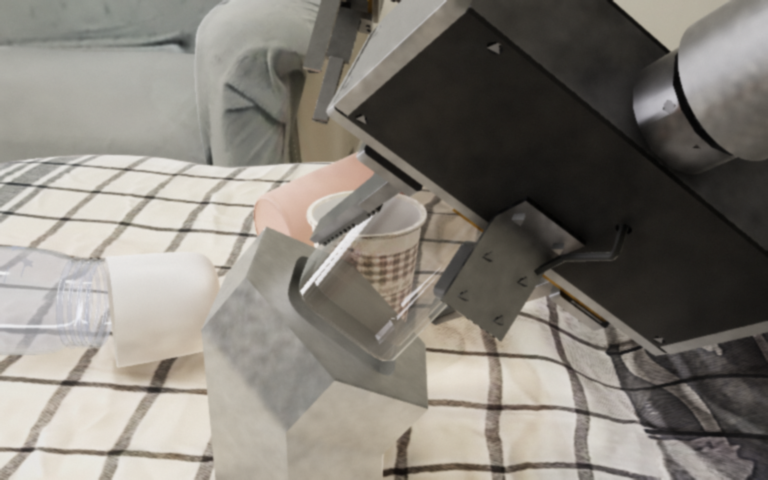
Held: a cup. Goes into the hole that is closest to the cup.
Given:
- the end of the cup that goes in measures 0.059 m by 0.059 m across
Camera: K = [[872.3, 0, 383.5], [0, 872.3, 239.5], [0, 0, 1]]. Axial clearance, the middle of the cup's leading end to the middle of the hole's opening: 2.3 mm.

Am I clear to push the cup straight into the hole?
No. Turn the cup 3° counterclockwise, as seen from its back end. Then push it straight in.
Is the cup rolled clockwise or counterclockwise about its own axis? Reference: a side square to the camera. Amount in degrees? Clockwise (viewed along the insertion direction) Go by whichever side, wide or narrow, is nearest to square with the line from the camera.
counterclockwise, 12°
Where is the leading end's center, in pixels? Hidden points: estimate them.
(348, 309)
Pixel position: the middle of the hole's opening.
(344, 313)
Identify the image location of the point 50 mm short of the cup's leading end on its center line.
(414, 234)
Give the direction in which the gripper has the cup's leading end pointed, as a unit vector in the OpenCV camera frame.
[-0.63, 0.72, 0.29]
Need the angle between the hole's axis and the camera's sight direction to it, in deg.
67°
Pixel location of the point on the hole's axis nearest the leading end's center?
(347, 310)
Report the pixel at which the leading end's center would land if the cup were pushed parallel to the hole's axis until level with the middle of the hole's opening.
(345, 312)
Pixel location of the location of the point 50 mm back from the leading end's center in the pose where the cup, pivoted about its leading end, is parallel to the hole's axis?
(414, 236)
